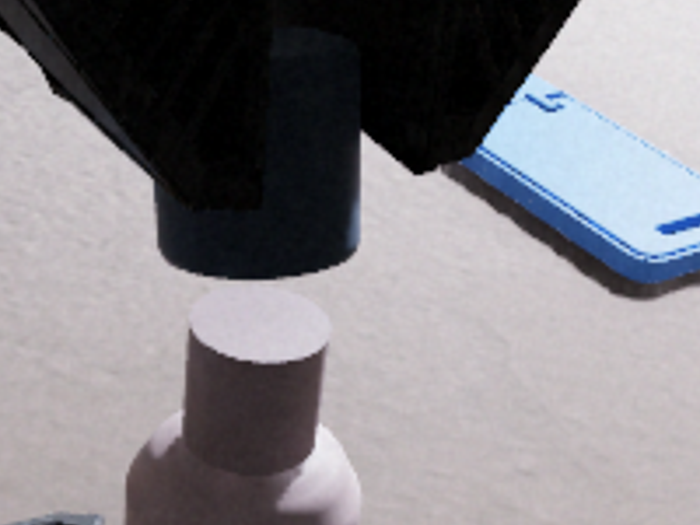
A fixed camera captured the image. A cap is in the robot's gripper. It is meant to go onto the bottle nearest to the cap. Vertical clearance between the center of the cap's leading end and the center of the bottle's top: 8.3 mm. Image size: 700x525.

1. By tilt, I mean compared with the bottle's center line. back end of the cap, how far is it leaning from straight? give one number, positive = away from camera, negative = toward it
+12°
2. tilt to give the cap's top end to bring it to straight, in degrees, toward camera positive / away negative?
+12°
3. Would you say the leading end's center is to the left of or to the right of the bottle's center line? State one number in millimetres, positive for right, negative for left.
-0.5
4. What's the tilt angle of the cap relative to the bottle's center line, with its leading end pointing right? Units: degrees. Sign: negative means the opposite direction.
7
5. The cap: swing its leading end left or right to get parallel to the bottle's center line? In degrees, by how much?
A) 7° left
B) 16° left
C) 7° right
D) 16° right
A
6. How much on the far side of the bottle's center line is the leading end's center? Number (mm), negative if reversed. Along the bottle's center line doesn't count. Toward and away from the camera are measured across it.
-3.9
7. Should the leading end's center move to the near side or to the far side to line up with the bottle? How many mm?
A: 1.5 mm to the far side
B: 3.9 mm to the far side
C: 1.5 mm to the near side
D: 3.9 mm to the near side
B
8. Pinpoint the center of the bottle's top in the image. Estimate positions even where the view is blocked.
(260, 322)
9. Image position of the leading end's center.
(259, 253)
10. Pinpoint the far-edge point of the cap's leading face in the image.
(264, 225)
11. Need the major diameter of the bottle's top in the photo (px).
142
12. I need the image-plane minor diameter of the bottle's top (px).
75
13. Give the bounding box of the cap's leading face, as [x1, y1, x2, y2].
[158, 225, 360, 284]
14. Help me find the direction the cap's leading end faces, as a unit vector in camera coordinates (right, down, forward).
[0.03, 0.86, 0.50]
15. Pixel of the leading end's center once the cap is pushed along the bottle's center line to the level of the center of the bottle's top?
(251, 347)
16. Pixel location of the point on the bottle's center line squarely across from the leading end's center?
(268, 228)
